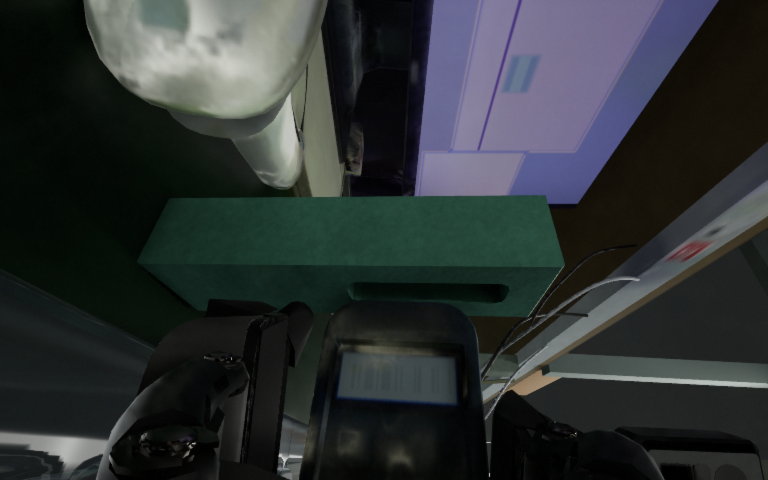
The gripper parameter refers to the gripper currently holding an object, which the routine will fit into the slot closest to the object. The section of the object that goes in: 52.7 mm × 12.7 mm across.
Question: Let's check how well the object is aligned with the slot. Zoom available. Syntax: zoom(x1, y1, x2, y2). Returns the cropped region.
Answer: zoom(250, 90, 640, 480)
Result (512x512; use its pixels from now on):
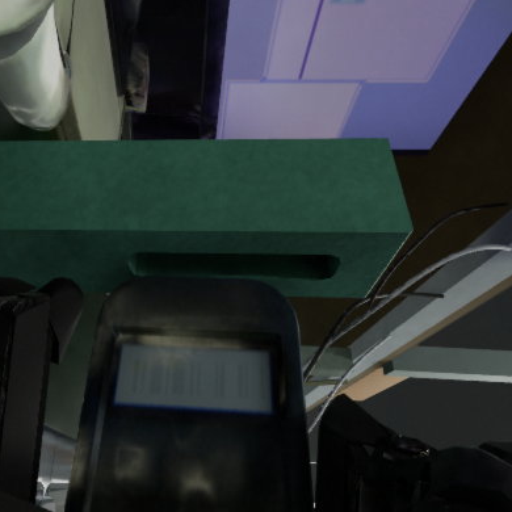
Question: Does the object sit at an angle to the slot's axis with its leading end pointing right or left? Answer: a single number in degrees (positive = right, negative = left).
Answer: 1.3
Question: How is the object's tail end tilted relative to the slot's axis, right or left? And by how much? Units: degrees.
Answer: Left, 1.3°
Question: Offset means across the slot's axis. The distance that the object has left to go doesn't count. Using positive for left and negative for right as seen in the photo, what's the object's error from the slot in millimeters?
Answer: +9 mm
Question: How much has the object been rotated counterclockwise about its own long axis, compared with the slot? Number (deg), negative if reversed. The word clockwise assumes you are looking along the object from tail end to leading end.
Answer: 0.7
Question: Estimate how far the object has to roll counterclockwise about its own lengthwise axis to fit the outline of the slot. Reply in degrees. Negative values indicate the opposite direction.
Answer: -0.7
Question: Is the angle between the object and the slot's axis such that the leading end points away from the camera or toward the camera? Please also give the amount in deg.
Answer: Away, 1.4°
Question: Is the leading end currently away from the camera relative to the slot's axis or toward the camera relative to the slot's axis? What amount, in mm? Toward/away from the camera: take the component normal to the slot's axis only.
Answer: Away, 8 mm
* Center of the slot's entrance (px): (231, 267)
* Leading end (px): (198, 281)
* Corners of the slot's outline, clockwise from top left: (124, 252), (345, 254), (331, 281), (133, 277)
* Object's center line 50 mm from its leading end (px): (188, 489)
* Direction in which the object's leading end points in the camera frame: [0.07, -0.81, 0.58]
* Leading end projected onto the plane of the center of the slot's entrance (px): (198, 279)
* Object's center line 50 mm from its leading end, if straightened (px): (193, 489)
